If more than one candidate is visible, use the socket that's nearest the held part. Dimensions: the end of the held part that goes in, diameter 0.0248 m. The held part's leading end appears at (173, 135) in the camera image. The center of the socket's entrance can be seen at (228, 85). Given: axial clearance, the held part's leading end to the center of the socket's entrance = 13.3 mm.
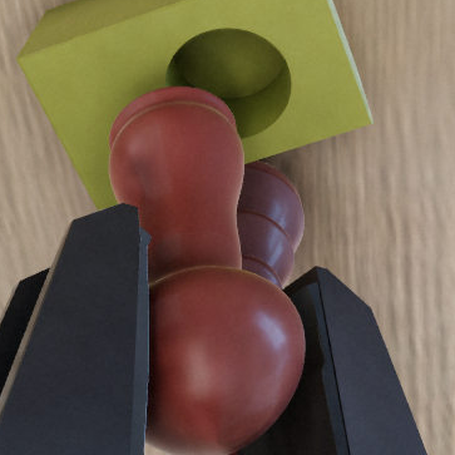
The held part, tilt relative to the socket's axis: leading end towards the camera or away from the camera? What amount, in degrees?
towards, 7°
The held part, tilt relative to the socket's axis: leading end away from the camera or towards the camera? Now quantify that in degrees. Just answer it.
towards, 7°
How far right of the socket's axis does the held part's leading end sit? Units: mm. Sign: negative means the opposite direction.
-10.0
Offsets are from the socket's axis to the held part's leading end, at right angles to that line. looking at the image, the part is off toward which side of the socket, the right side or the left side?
the left side
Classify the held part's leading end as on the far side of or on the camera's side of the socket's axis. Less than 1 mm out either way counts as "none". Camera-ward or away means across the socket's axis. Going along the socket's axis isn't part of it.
far side
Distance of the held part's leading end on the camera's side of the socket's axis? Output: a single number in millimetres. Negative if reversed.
-4.4
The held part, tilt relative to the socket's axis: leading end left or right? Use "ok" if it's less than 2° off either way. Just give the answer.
left
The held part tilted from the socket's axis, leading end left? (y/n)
yes
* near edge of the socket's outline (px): (234, 28)
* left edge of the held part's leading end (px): (108, 137)
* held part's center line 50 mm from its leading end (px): (208, 380)
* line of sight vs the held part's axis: 41°
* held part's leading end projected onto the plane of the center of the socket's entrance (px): (178, 99)
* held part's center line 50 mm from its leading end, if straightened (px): (139, 349)
